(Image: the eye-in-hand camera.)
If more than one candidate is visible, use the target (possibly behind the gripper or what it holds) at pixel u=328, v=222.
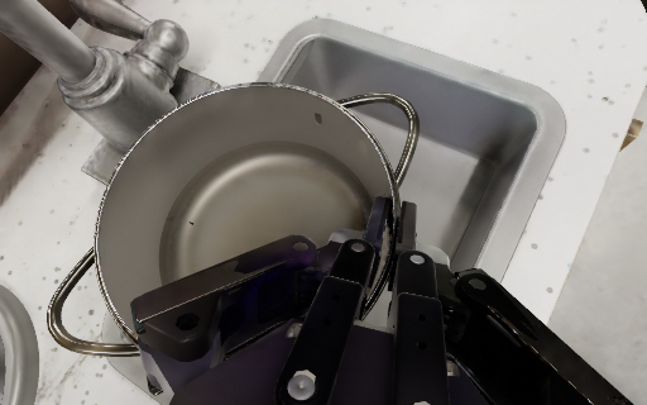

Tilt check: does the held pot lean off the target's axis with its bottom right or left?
Left

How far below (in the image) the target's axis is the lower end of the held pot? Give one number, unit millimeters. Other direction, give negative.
15

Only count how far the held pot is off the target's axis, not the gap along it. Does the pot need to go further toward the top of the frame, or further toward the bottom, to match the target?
Further toward the top

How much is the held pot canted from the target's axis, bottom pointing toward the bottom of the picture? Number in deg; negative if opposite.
2

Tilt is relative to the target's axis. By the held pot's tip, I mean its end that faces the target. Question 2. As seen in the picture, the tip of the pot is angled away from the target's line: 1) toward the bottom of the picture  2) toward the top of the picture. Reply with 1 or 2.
1

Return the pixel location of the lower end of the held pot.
(274, 248)

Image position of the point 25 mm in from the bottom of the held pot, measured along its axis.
(263, 235)

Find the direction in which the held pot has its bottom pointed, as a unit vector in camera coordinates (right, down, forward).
[0.10, 0.35, 0.93]

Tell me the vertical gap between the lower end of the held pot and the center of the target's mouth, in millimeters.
4 mm

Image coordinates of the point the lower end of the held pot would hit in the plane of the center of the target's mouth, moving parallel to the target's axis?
(276, 249)

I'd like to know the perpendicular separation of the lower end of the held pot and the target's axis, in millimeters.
33 mm
